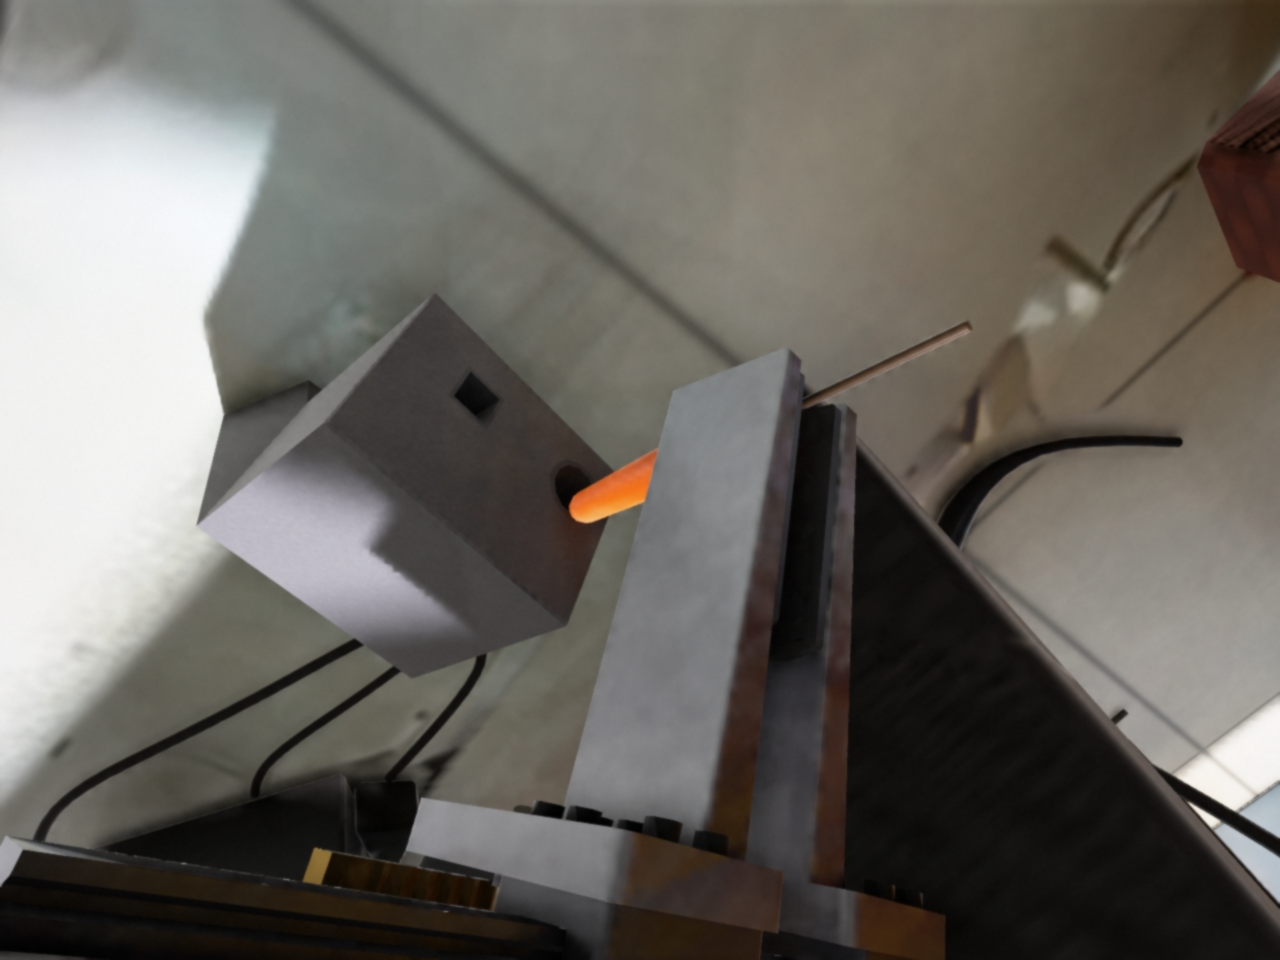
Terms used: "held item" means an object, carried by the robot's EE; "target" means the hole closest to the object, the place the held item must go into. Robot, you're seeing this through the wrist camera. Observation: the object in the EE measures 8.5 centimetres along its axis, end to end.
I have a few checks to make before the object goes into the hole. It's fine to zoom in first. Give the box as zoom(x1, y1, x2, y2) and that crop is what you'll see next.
zoom(510, 450, 670, 610)
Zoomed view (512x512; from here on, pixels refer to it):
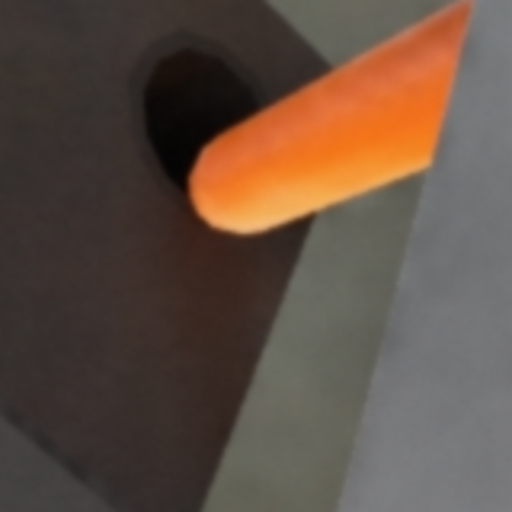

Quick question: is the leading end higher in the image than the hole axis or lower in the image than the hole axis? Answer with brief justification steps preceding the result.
Leading end at [216, 194], hole at [209, 131]
Gap along the axis ≈ 1.8 mm
Pushed straight in, it lands at [198, 202]
Its miss has a component of 59.9 px down in the image
Scale that way ≈ 14.73 px/mm
Offset = 59.9 / 14.73 = 4.1 mm
=> Lower

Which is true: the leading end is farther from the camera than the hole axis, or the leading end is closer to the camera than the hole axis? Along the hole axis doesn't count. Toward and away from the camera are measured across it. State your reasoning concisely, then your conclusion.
Leading end at [216, 194], hole at [209, 131]
Gap along the axis ≈ 1.8 mm
Pushed straight in, it lands at [198, 202]
Its miss has a component of 41.0 px closer to the camera
Scale that way ≈ 9.85 px/mm
Offset = 41.0 / 9.85 = 4.2 mm
=> Closer
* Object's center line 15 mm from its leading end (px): [379, 118]
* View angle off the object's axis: 49 deg
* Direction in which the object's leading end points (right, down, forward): [-0.73, 0.35, 0.59]
